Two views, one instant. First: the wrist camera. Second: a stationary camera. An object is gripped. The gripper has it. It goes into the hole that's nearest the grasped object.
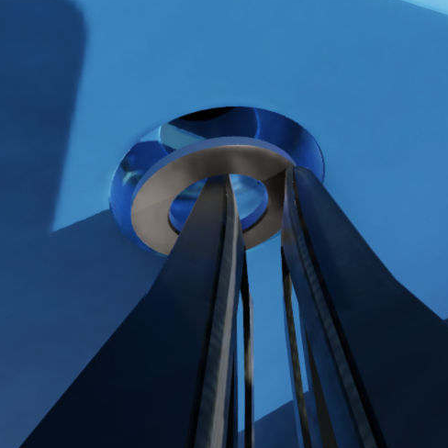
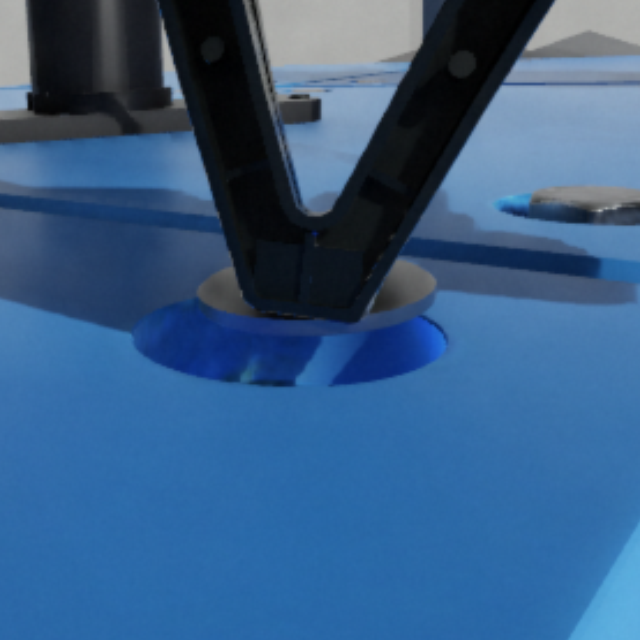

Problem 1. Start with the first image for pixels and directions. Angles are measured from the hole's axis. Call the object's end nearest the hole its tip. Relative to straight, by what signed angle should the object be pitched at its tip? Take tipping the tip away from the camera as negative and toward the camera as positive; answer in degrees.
-3°
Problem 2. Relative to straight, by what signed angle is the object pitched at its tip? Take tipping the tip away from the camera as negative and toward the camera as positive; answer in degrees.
+3°
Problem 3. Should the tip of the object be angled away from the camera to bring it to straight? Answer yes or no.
yes
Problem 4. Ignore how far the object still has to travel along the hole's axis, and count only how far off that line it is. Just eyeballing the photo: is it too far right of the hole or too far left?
It's too far left.
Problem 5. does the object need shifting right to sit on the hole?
yes
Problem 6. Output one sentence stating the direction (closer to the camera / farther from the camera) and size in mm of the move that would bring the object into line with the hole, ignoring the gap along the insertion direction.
Move it 3.7 mm farther from the camera.
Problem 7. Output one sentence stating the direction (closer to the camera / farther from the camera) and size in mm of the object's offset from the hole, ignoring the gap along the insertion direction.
The object is 3.7 mm closer to the camera.
